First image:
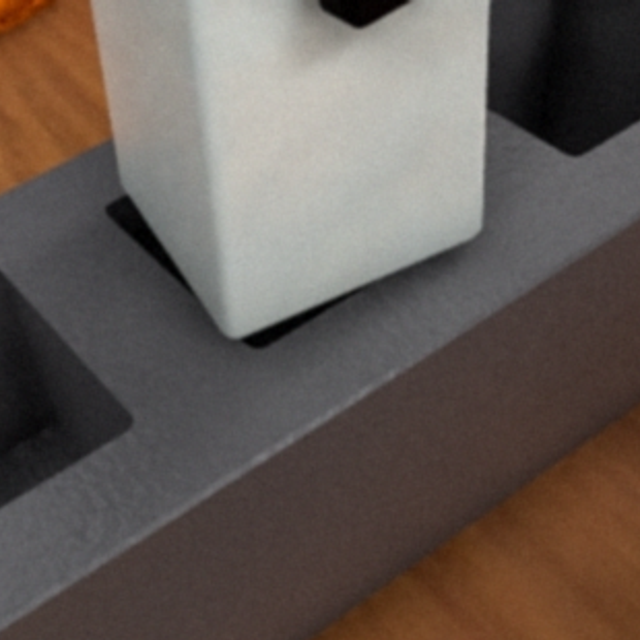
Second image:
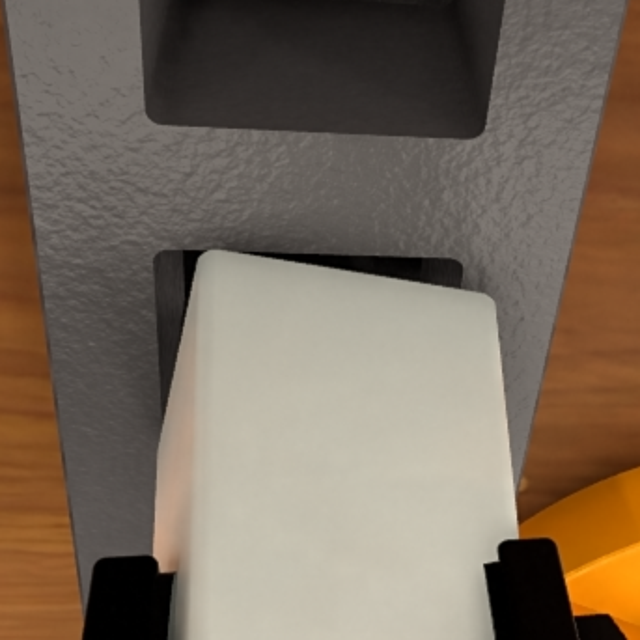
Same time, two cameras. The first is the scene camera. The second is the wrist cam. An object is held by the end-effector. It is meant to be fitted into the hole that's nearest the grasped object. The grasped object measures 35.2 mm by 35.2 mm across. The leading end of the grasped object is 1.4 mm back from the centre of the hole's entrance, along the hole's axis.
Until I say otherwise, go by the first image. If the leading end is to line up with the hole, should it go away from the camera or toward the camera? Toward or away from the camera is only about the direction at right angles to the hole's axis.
away
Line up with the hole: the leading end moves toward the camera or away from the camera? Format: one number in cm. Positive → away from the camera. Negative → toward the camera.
0.14
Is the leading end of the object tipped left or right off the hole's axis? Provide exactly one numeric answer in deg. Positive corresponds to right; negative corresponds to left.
0
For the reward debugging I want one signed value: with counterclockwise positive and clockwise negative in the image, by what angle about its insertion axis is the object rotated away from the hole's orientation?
-10°
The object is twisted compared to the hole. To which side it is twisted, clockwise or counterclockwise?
Clockwise
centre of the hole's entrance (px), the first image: (284, 212)
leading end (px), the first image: (292, 209)
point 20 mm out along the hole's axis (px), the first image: (273, 71)
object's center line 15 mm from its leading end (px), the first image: (285, 106)
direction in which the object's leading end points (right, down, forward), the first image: [0.11, 0.56, 0.82]
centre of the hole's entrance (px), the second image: (306, 367)
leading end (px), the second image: (320, 375)
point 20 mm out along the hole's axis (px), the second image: (306, 490)
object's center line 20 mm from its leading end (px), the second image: (323, 501)
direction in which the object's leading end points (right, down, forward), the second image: [-0.10, -0.63, 0.77]
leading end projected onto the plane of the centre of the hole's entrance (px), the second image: (320, 367)
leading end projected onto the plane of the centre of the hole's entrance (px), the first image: (293, 218)
